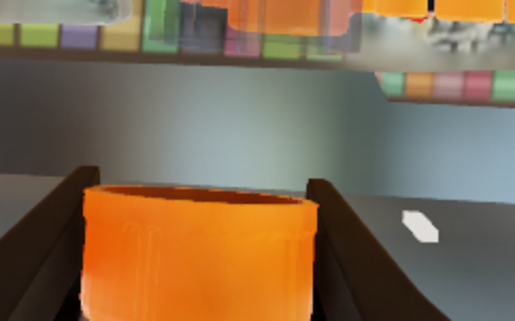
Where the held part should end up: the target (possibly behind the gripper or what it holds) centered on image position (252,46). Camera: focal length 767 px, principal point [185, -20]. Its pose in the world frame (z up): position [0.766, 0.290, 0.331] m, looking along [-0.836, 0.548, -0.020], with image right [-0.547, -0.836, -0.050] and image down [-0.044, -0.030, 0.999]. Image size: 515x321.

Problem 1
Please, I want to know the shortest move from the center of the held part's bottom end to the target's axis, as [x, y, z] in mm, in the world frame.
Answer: [4.6, -9.1, 0.0]

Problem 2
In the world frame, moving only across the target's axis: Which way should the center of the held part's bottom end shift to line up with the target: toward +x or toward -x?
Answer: +x

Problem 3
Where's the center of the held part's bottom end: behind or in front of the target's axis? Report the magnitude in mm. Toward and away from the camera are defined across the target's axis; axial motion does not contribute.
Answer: Unclear from this view: probably between 2.0 mm behind and 19.0 mm behind. A closer look or another angle would help.

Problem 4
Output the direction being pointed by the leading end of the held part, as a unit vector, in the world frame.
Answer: [-0.17, 0.10, -0.98]

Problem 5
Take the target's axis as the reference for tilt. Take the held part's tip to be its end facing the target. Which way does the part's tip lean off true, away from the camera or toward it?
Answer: Away

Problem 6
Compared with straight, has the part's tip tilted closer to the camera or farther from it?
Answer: Farther from the camera.
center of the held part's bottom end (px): [201, 194]
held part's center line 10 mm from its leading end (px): [197, 272]
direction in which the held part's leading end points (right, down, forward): [0.06, -0.98, 0.21]

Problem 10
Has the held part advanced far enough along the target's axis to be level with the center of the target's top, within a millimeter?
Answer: no
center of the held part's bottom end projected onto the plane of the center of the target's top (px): [208, 39]
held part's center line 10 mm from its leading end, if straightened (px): [197, 268]
